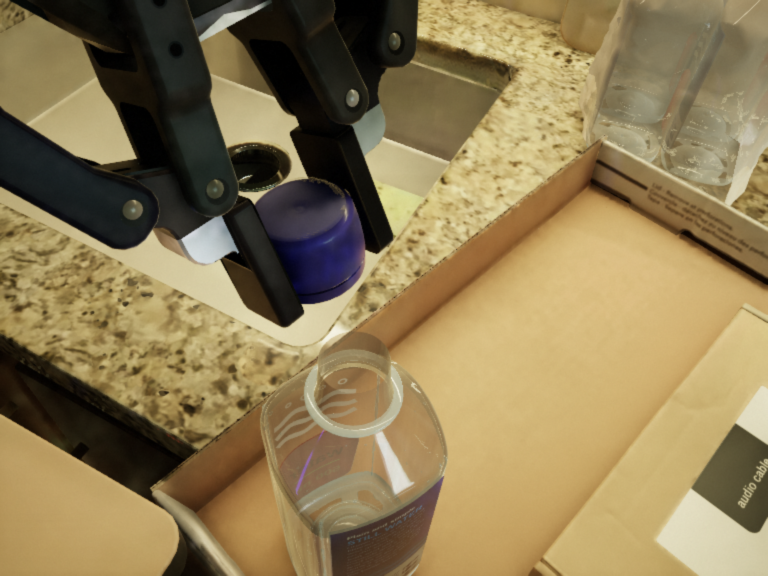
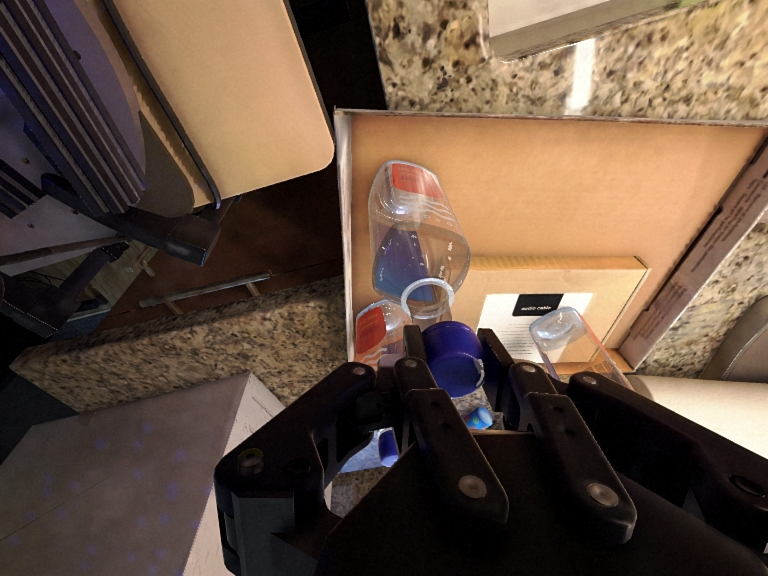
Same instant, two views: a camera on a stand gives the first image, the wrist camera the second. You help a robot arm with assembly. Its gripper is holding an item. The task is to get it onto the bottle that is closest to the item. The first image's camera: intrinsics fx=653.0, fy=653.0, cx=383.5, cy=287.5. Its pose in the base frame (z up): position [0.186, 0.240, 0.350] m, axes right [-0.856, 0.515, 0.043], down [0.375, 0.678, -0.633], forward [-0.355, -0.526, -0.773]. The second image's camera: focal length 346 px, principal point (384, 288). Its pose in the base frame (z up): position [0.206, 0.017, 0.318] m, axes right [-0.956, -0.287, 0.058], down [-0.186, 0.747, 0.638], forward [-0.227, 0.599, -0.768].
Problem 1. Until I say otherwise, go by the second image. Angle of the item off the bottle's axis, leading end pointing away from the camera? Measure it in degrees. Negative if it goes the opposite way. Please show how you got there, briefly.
If it were straight, the item would be seen about 51° from end-on
It's seen about 42° from end-on
Its tail end leans 51 - 42 = 9° nearer to the camera, so its leading end points further from the camera
Answer: 9

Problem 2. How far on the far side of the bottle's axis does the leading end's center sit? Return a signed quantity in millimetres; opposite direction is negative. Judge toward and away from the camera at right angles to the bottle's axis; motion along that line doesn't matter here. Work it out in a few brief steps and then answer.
The second image: leading end at (446, 344), bottle at (432, 321)
The first image: leading end at (314, 266), bottle at (354, 361)
Let g be the gap along the axis, d the offset away from the second image's camera, and s the offset to the right in the second image
s ≈ 4.3 mm
In the second image it looks 12.3 mm out along the axis: 0.73 g + 0.69 d - 0.01 s = 12.3
In the first image it looks 26.6 mm out along the axis: 0.54 g - 0.4 d + 0.74 s = 26.6
Solving: g = 31.7 mm, d = -15.7 mm
Answer: -15.7

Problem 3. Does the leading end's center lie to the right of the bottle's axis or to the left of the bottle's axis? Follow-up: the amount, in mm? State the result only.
Right, 4.3 mm

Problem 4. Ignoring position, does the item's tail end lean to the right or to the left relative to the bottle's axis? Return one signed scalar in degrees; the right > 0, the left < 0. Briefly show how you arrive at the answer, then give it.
Leading end at (446, 344)
20 mm back along its center line: (453, 375)
If it were straight, that would be at (455, 379)
The difference has a component of 0.9 px to the left
At about 2.33 px/mm, that's 0.9 / 2.33 = 0.4 mm
Its tail end leans asin(0.4 / 20) = 1° that way, so its leading end points to the right
Answer: -1
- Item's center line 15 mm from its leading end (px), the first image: (304, 228)
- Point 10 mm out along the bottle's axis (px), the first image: (354, 343)
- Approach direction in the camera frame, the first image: [-0.04, 0.63, 0.77]
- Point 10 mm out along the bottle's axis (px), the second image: (435, 333)
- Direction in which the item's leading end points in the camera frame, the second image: [0.00, -0.52, 0.85]
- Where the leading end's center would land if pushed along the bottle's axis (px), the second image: (435, 300)
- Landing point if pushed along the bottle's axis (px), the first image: (318, 331)

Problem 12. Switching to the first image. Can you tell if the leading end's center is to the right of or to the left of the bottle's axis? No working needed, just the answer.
Left

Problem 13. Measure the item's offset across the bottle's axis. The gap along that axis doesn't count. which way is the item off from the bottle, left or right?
left
